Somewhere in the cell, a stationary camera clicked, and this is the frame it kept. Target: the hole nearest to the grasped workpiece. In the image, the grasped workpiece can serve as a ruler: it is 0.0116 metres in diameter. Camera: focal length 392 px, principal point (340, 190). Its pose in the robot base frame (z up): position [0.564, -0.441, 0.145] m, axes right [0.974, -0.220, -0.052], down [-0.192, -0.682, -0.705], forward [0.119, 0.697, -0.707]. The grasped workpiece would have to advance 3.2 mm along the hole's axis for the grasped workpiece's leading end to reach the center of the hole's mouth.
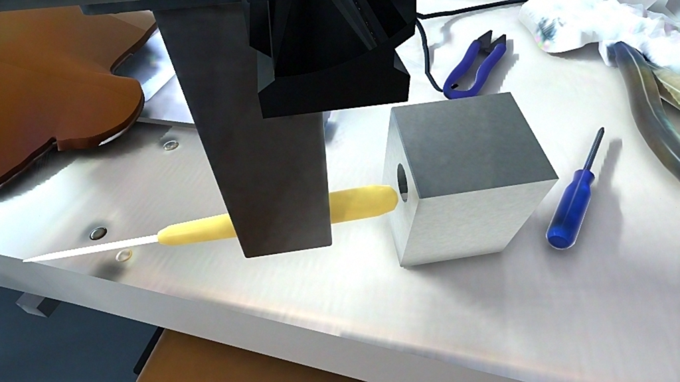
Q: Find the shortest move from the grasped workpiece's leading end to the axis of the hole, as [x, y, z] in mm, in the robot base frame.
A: [0.4, 5.1, 1.6]

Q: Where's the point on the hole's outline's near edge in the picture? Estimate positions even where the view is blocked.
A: (407, 181)

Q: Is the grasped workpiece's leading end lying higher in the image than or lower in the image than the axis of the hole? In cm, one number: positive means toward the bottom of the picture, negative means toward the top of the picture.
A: +0.47

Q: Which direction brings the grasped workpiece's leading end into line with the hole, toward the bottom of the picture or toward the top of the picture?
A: up

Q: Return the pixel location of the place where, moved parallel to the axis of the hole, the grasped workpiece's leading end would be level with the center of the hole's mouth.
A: (405, 195)

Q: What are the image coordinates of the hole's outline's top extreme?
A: (399, 163)

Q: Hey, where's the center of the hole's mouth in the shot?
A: (402, 182)

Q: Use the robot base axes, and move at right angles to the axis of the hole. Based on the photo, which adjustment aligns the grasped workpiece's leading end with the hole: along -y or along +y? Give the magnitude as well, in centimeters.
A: 0.51 cm +y

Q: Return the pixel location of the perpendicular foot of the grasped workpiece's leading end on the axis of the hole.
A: (393, 184)

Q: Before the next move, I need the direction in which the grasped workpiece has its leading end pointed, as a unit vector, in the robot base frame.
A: [1.00, -0.06, 0.03]

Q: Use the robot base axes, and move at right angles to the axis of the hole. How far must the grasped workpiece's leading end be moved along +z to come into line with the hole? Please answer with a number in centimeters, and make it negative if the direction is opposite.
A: +0.16

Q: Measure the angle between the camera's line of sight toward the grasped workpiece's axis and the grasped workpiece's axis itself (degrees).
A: 78.8

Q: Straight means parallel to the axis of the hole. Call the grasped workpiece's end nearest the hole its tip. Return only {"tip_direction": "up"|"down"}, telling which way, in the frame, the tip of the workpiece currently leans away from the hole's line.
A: {"tip_direction": "up"}

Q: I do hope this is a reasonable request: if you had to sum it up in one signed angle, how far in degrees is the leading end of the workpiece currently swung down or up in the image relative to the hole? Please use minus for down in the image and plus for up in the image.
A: +1.6°

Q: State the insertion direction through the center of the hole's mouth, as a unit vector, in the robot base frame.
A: [1.00, -0.07, 0.00]

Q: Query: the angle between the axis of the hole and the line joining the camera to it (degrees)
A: 77.0
